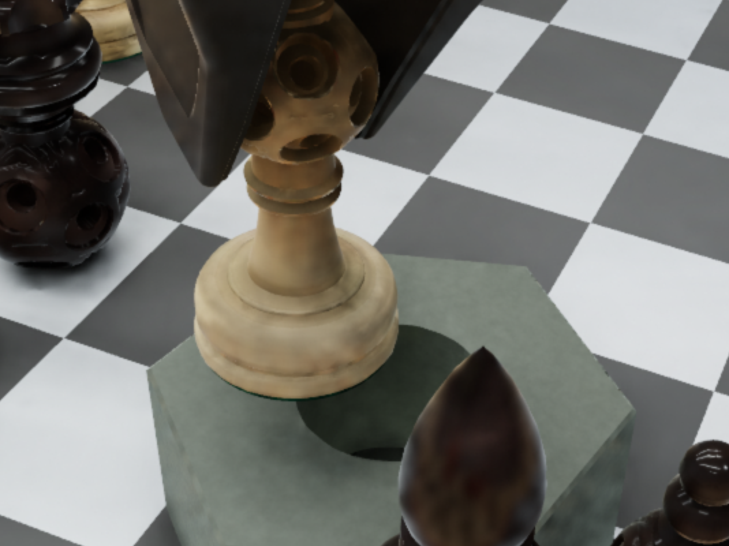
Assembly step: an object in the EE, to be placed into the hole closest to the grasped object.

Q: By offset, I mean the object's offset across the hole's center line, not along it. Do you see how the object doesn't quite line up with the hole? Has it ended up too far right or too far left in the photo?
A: It's ended up too far left.

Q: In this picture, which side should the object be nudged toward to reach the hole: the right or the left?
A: It should be nudged toward the right.

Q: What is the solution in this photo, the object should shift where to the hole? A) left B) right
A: B

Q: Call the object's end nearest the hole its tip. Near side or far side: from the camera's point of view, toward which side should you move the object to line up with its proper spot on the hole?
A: Far side

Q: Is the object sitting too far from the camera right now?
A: No
